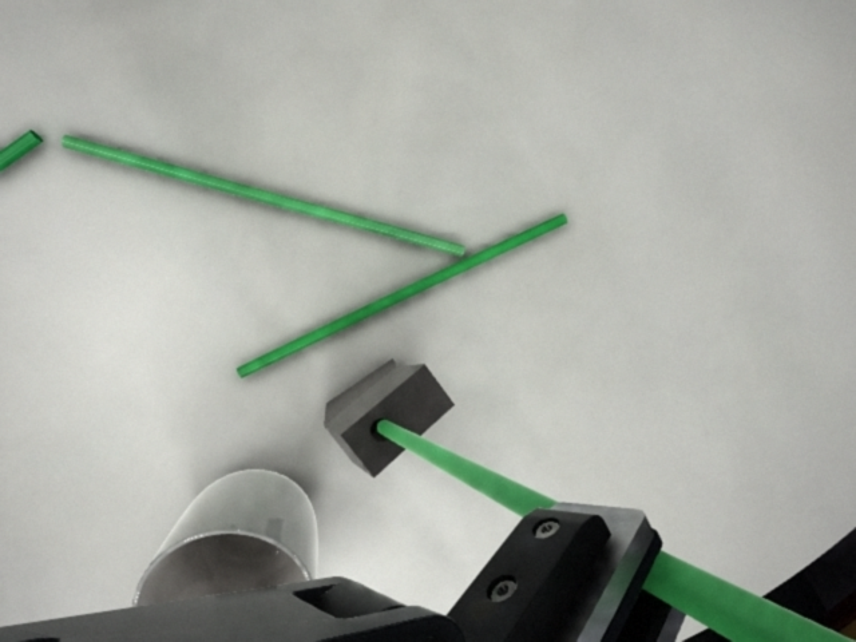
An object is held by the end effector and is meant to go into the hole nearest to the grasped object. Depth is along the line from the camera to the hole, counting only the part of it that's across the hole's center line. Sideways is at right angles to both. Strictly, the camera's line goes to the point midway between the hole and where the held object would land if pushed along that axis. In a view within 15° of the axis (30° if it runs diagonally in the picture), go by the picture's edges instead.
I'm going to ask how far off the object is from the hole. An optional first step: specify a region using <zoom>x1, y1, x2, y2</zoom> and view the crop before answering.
<zoom>300, 370, 440, 510</zoom>
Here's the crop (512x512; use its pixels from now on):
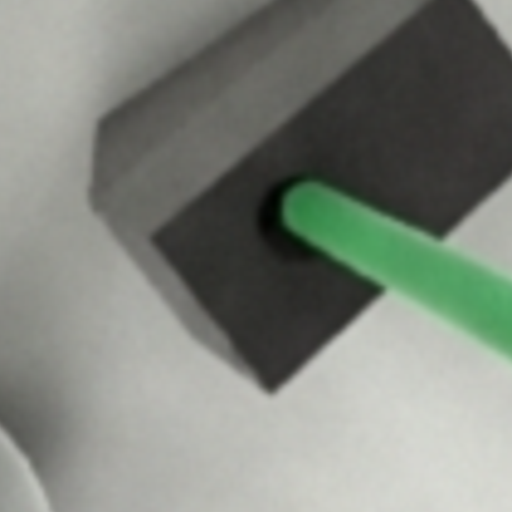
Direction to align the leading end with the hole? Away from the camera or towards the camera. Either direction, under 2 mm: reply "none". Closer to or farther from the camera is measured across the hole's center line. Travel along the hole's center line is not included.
none
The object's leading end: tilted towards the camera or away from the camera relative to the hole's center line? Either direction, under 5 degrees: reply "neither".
neither
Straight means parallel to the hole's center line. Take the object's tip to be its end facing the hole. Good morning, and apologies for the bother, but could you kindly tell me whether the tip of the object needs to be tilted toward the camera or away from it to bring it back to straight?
Away
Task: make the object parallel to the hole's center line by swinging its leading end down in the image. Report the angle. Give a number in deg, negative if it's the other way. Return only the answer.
+3
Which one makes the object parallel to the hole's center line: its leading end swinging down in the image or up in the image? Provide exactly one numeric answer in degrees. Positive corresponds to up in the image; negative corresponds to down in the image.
-3
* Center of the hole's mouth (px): (298, 219)
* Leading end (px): (308, 208)
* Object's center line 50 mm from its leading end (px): (427, 272)
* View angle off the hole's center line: 16 degrees
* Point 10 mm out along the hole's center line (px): (317, 225)
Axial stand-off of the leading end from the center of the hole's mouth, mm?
Can't tell exactly at this size: about 0 to 24 mm. A closer look would settle it.
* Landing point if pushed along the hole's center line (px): (303, 207)
